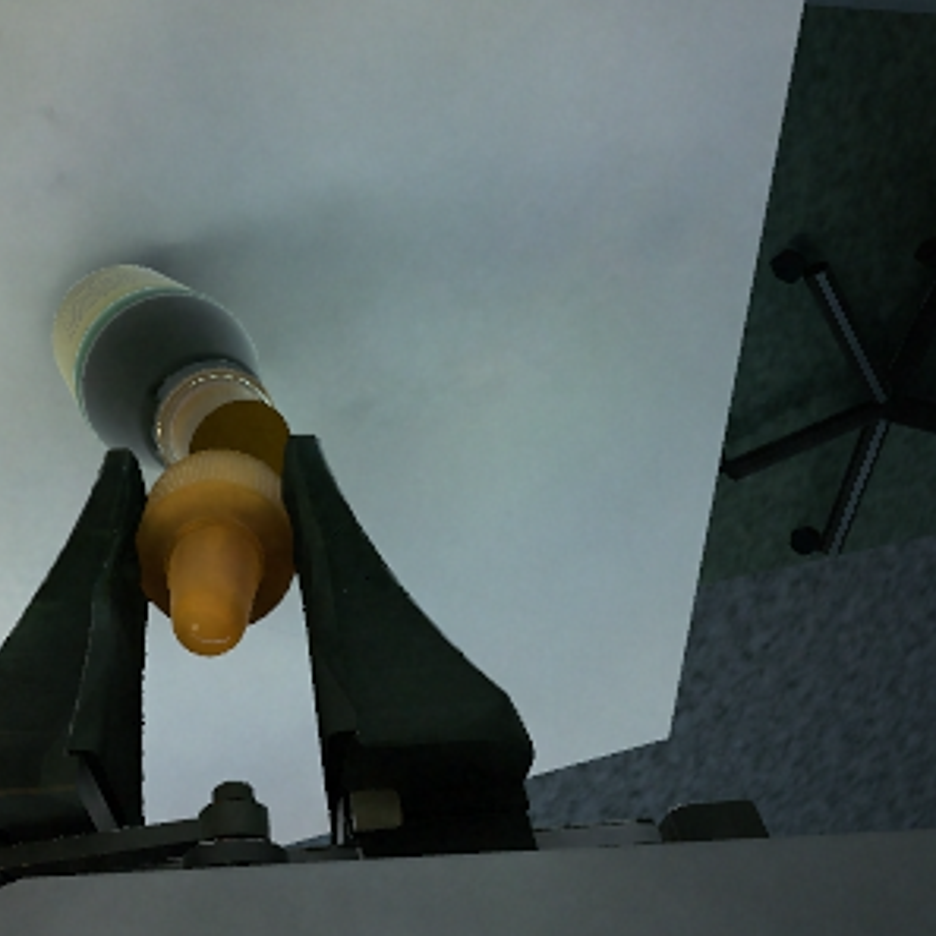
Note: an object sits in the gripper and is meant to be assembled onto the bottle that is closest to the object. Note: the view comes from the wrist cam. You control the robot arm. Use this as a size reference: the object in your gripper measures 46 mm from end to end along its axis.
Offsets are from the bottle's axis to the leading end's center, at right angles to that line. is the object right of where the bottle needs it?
no

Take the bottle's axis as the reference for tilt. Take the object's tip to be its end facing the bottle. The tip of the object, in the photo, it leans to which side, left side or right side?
right

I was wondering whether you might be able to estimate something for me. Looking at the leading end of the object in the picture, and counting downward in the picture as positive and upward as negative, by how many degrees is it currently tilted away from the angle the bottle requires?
+3°

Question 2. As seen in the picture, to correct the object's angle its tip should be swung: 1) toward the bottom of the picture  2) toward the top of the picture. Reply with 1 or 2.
2

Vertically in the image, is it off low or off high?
Low
